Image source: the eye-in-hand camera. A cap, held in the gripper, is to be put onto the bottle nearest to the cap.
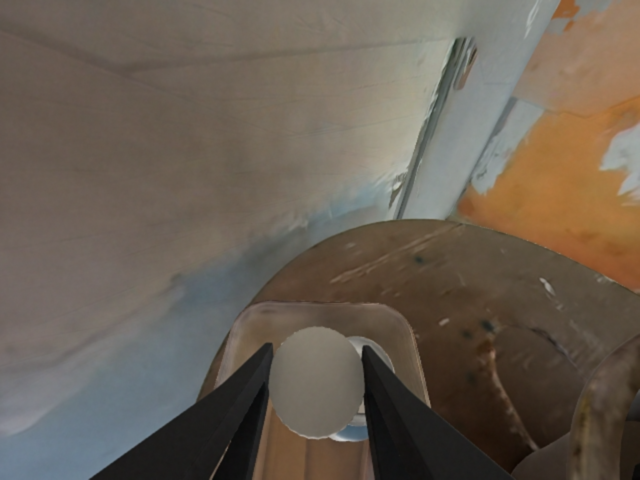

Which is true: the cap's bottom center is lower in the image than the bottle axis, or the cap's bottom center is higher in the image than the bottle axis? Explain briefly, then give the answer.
Bottom at (316, 381), bottle at (359, 372)
Gap along the axis ≈ 2.3 mm
Pushed straight on, it lands at (316, 382)
Its miss has a component of 9.8 px toward the bottom of the picture
Scale that way ≈ 2.39 px/mm
Offset = 9.8 / 2.39 = 4.1 mm
=> lower

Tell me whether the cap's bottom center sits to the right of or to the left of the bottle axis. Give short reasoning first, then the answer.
Bottom at (316, 381), bottle at (359, 372)
Gap along the axis ≈ 2.3 mm
Pushed straight on, it lands at (316, 382)
Its miss has a component of 42.9 px to the left
Scale that way ≈ 2.09 px/mm
Offset = 42.9 / 2.09 = 20.5 mm
=> left

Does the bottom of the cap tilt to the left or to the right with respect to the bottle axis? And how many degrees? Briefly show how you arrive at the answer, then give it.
Bottom at (316, 381)
10 mm back along its center line: (316, 375)
If it were straight, that would be at (316, 376)
The difference has a component of 0.0 px to the right
At about 2.31 px/mm, that's 0.0 / 2.31 = 0.0 mm
Its top leans asin(0.0 / 10) = 0° that way
=> 0°

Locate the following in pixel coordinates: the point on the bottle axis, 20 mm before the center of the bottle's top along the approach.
(365, 360)

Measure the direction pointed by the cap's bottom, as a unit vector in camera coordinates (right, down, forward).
[-0.01, 0.67, 0.74]

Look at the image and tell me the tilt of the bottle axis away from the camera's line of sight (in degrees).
15°
